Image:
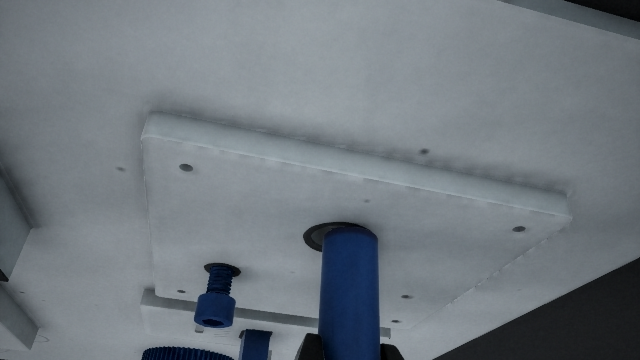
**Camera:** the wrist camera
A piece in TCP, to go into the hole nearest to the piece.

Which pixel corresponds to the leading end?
(350, 238)

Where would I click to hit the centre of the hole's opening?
(339, 239)

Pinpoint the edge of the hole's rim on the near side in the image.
(339, 225)

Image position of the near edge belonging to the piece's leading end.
(351, 225)

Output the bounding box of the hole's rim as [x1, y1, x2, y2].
[310, 226, 368, 251]

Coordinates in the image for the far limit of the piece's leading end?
(349, 250)

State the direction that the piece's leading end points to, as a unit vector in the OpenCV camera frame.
[0.05, -0.83, 0.56]

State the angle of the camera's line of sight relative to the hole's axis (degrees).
64°

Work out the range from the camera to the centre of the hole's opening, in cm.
14.5 cm

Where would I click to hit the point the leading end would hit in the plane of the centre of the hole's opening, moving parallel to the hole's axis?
(350, 234)

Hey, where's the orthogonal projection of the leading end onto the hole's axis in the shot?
(339, 243)

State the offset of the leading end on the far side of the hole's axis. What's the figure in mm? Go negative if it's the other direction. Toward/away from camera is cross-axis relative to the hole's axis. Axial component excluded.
-3

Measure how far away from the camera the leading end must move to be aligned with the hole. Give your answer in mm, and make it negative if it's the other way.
3
